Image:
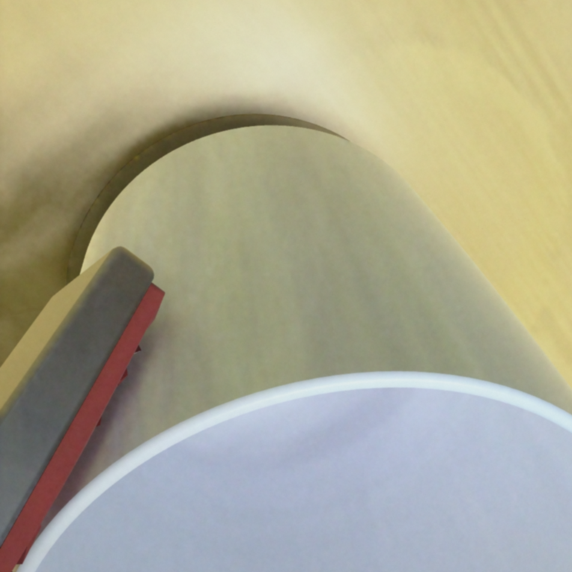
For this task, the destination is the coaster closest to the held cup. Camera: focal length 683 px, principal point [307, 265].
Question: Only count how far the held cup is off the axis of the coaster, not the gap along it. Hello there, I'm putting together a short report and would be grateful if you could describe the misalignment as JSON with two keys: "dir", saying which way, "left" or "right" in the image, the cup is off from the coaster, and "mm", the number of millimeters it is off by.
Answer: {"dir": "left", "mm": 3}
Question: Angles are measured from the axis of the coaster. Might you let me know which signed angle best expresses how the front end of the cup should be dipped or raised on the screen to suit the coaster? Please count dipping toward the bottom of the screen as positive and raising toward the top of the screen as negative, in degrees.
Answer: +6.8°
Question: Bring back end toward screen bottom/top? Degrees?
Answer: Toward screen top, 6.8°
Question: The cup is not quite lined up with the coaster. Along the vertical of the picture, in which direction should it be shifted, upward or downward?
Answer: Downward
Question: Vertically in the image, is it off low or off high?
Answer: High
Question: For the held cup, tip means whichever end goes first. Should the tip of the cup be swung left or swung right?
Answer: It should be swung left.
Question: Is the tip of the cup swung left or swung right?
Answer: It's swung right.
